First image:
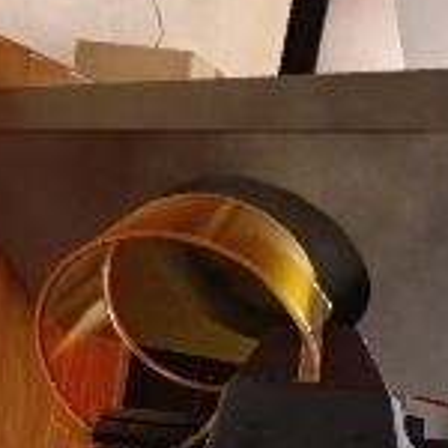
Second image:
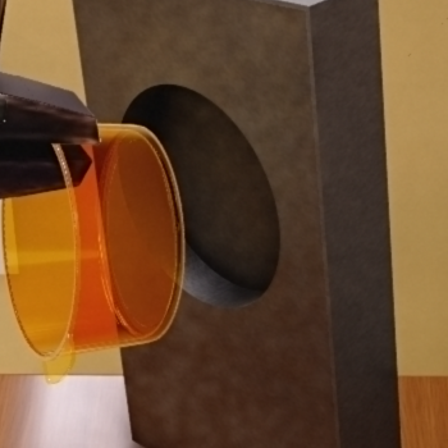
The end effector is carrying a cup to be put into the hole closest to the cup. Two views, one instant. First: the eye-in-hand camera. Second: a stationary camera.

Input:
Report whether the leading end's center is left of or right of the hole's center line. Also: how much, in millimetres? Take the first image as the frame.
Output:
9.5 mm left

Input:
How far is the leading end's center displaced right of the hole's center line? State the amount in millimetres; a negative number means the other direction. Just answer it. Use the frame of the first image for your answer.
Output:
-9.5

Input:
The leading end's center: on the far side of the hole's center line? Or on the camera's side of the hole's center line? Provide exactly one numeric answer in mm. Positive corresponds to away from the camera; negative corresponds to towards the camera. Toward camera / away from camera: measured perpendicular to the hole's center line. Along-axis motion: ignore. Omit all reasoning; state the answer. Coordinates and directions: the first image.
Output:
-1.1

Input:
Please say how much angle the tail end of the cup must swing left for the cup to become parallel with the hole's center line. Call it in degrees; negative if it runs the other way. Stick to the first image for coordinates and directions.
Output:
1

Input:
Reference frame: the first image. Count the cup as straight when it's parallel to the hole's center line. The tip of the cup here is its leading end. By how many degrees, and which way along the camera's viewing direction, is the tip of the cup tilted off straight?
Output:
22° away from the camera

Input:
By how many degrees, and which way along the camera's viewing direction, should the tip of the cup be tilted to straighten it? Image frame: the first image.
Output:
22° toward the camera
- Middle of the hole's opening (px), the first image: [253, 271]
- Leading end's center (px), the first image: [208, 300]
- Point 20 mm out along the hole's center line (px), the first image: [233, 311]
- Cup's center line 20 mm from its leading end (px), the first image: [192, 331]
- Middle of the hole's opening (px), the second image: [194, 198]
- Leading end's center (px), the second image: [142, 233]
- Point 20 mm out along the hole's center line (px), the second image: [153, 217]
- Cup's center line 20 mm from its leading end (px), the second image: [90, 236]
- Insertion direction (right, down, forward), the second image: [0.77, -0.35, 0.53]
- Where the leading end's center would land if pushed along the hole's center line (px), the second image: [185, 212]
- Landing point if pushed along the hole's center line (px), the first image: [231, 258]

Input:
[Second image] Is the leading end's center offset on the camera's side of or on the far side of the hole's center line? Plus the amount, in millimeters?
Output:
8.9 mm to the far side

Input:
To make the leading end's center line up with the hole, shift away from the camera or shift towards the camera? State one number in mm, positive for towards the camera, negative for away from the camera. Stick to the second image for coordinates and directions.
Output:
8.9

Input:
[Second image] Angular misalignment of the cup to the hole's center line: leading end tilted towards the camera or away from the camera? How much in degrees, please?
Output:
10 deg towards

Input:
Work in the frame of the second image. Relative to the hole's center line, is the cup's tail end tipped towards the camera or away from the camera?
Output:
Away
